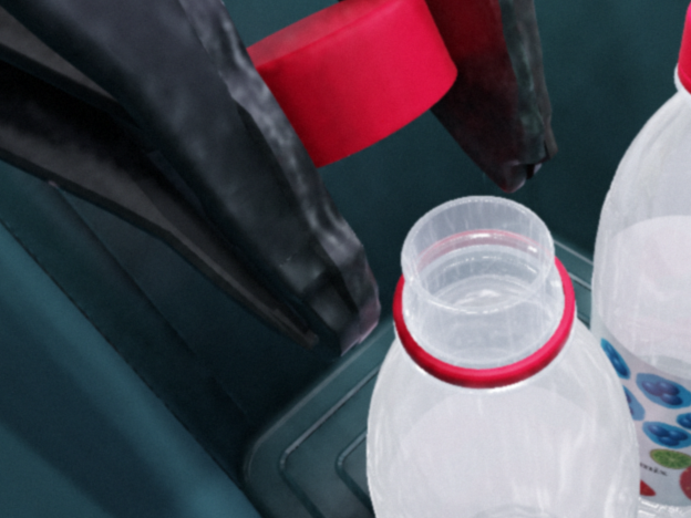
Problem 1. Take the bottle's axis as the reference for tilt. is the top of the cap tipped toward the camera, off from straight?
no
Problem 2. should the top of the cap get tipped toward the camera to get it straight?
yes
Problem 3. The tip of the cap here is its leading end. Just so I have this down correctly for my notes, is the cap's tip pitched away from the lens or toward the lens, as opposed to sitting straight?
Toward
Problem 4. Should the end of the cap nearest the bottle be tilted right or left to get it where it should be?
left
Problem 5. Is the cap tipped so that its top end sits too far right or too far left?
left
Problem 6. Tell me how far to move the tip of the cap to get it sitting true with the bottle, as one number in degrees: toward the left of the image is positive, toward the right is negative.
14.5°
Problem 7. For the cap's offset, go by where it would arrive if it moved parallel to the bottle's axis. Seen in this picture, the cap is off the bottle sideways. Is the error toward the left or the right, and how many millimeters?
Toward the left, 14.6 mm
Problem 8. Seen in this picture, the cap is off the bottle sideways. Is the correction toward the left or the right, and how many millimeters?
Toward the right, 14.6 mm
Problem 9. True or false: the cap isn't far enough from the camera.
False
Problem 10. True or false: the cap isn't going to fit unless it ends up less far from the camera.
True
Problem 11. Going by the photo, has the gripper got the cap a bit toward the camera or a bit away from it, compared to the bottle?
A bit away from the camera, 5.2 mm.
